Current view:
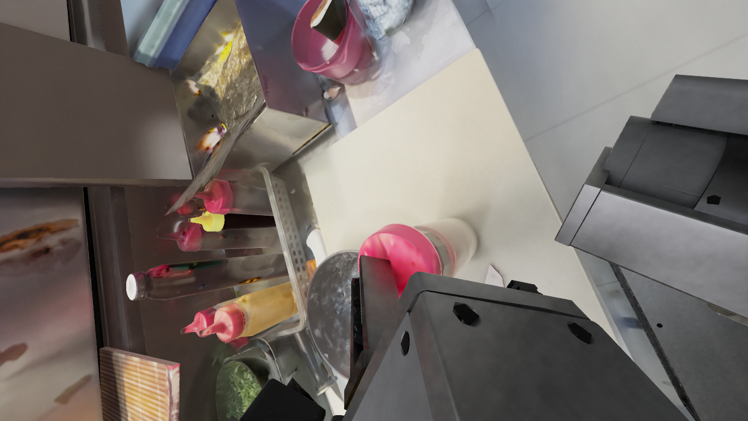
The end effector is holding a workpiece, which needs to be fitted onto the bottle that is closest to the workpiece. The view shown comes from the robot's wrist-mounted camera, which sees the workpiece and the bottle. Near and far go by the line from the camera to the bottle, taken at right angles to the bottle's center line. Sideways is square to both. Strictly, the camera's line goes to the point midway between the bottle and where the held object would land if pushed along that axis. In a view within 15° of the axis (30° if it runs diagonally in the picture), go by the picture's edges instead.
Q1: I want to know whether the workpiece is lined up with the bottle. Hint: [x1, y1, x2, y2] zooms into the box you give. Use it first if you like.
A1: [320, 180, 460, 320]
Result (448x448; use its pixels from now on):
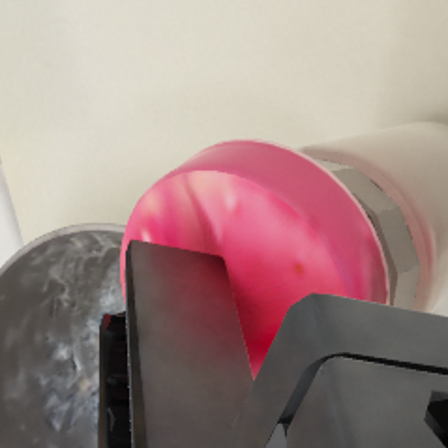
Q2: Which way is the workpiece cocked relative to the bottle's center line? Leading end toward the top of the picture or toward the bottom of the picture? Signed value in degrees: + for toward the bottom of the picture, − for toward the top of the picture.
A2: -10
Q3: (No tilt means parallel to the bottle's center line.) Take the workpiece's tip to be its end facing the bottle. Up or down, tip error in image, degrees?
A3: Up 10°
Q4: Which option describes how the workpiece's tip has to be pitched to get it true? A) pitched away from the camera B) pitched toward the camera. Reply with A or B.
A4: A
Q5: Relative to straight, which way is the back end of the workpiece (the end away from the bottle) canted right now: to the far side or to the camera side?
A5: Far side
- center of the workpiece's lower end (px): (264, 266)
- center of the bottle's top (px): (285, 274)
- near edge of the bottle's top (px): (387, 238)
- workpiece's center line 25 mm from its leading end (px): (204, 309)
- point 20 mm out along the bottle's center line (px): (247, 289)
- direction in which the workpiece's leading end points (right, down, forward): [0.58, -0.20, 0.79]
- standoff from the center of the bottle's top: 9.3 mm
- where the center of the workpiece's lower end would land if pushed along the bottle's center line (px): (281, 260)
